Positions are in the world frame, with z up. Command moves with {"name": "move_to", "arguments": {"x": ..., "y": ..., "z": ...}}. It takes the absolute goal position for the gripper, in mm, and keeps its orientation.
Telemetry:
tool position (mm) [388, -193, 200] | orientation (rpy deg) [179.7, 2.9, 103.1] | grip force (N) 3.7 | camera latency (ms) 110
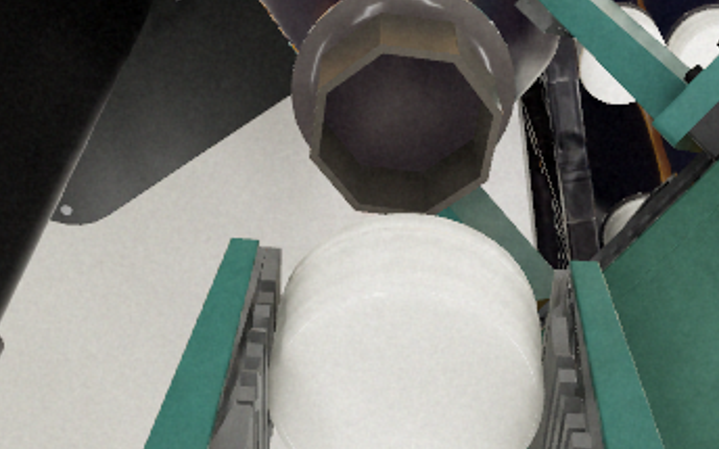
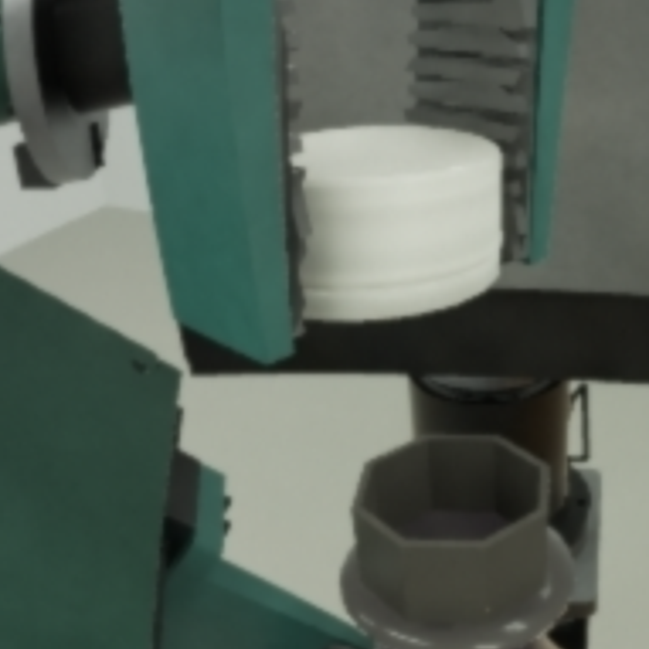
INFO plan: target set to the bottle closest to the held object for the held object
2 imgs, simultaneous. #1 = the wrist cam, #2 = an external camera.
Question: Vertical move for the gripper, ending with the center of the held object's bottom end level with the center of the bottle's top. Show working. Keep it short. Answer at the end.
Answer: Now at [388, -193, 200]
Move by [0, 0, -31]
x: 388 + 0 = 388
y: -193 + 0 = -193
z: 200 - 31 = 169
Answer: {"name": "move_to", "arguments": {"x": 388, "y": -193, "z": 169}}
